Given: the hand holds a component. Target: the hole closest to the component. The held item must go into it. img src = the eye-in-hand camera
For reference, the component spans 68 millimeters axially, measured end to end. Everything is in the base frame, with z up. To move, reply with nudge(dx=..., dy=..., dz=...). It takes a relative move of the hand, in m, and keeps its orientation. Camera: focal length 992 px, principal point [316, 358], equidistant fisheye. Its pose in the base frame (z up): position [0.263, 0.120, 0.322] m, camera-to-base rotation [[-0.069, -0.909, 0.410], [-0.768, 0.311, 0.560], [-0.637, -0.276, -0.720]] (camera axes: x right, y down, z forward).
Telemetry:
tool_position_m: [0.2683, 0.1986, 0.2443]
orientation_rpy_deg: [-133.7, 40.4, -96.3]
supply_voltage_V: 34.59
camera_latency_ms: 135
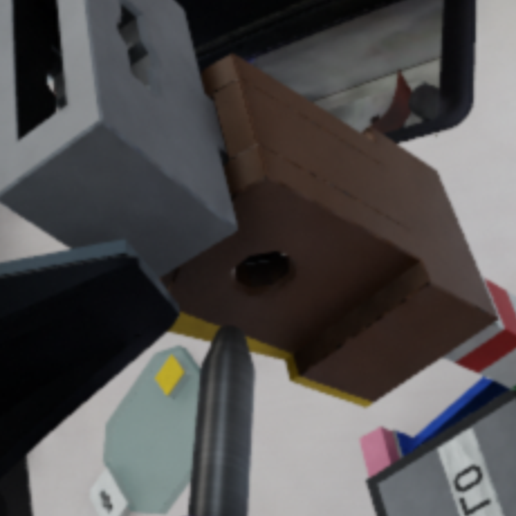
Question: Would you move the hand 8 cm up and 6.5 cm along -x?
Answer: nudge(dx=-0.0650, dy=0.0000, dz=0.0800)
